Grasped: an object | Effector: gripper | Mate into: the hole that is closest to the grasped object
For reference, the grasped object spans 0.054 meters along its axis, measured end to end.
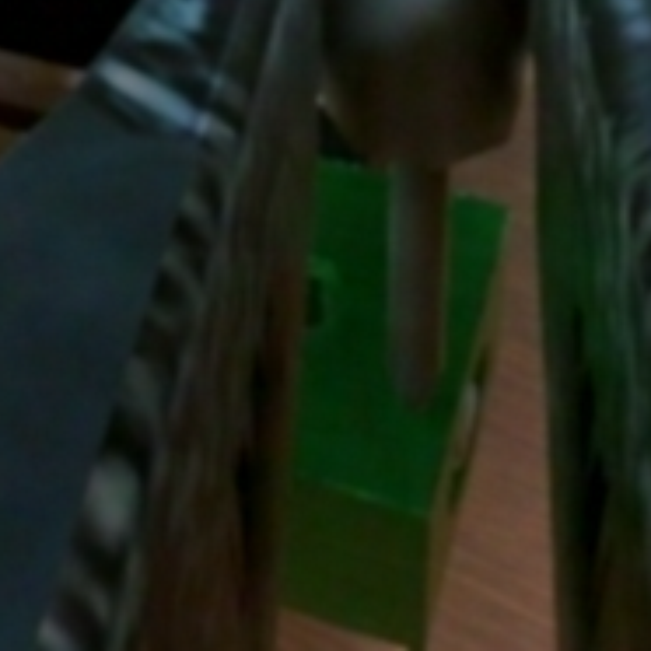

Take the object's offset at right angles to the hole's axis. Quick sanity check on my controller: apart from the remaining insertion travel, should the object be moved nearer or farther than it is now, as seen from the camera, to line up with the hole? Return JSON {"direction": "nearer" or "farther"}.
{"direction": "farther"}
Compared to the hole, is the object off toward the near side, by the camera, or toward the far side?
Toward the near side, 10.8 mm.
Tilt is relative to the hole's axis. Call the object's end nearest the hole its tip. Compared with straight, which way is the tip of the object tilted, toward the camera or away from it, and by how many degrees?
Toward the camera, 12°
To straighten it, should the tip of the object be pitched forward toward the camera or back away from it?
The tip should be pitched back away from the camera.
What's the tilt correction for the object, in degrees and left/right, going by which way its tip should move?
2° right
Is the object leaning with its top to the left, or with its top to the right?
Top to the right
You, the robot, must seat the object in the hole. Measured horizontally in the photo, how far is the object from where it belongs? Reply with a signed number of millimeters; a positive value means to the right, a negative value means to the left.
+9.5 mm
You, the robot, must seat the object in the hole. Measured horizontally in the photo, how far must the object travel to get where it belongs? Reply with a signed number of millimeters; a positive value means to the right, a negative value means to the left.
-9.5 mm
